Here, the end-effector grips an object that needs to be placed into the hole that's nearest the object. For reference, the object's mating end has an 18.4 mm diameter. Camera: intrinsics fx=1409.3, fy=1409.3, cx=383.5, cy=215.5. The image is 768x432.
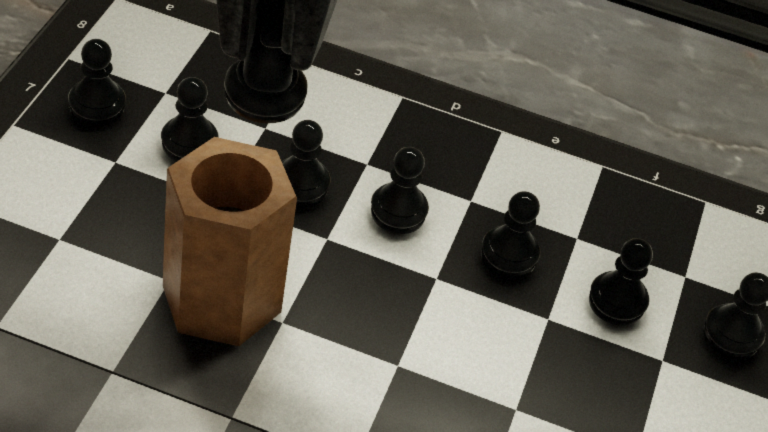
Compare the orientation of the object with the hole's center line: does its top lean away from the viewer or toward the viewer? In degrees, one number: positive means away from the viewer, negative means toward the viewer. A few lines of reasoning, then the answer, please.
Leading end at (264, 98)
20 mm back along its center line: (272, 29)
If it were straight, that would be at (271, 29)
The difference has a component of 0.6 px away from the viewer
At about 3.03 px/mm, that's 0.6 / 3.03 = 0.2 mm
Its top leans asin(0.2 / 20) = 1° that way, so its leading end points toward the viewer
=> +1
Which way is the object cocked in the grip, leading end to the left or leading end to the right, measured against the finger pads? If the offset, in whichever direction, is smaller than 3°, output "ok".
ok
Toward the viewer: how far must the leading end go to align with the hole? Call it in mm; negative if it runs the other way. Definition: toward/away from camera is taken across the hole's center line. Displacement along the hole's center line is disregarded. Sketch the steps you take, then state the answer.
Leading end at (264, 98), hole at (232, 181)
Gap along the axis ≈ 25.6 mm
Pushed straight in, it lands at (256, 177)
Its miss has a component of 6.9 px away from the viewer
Scale that way ≈ 3.05 px/mm
Offset = 6.9 / 3.05 = 2.3 mm
=> +2.3
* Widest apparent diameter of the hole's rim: 81 px
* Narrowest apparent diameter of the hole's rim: 58 px
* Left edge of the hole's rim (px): (191, 177)
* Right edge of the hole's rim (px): (272, 185)
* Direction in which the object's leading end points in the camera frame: [-0.15, 0.68, 0.72]
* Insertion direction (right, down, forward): [-0.14, 0.67, 0.73]
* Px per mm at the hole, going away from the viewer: 3.1
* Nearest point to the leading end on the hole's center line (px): (238, 102)
